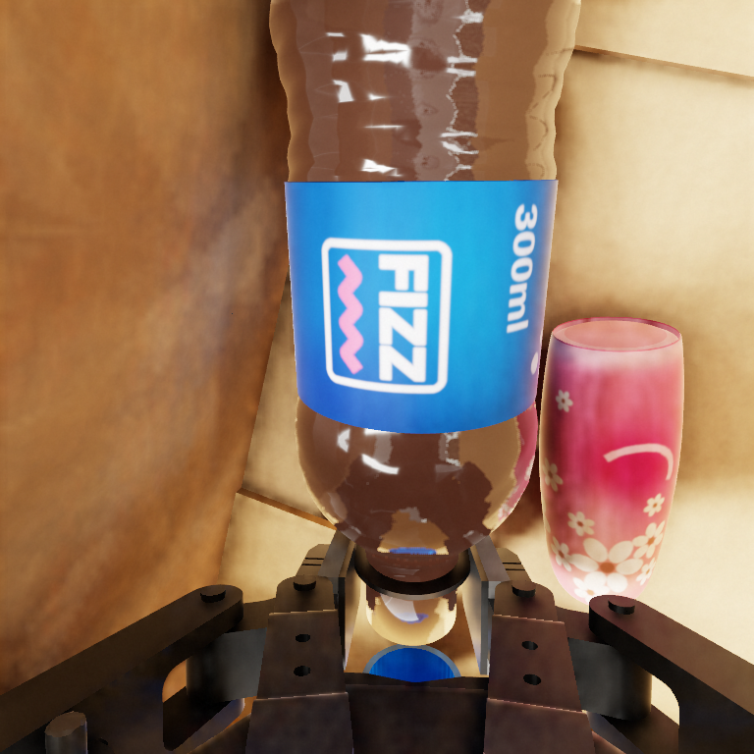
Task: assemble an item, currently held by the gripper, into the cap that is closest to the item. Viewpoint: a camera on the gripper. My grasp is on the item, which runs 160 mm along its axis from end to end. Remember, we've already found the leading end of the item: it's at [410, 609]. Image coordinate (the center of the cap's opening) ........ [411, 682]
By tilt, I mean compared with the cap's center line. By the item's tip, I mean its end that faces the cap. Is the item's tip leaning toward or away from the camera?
It's leaning away from the camera.
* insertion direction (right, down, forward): [0.02, 0.95, 0.30]
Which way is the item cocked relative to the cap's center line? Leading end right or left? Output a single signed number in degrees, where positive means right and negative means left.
-1
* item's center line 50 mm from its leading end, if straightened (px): [410, 448]
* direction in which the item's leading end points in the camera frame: [0.01, 0.94, 0.35]
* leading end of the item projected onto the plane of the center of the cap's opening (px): [410, 675]
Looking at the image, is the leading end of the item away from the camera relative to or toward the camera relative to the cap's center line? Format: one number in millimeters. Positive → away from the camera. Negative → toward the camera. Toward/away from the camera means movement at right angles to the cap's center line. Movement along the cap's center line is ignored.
+2.4
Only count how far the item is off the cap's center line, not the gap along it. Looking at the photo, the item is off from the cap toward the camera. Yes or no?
No
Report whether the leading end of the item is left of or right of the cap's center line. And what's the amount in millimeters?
left, 0.2 mm
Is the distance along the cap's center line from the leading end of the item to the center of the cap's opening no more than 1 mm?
no
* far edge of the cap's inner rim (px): [411, 647]
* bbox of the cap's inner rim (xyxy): [367, 647, 455, 722]
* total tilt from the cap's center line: 3°
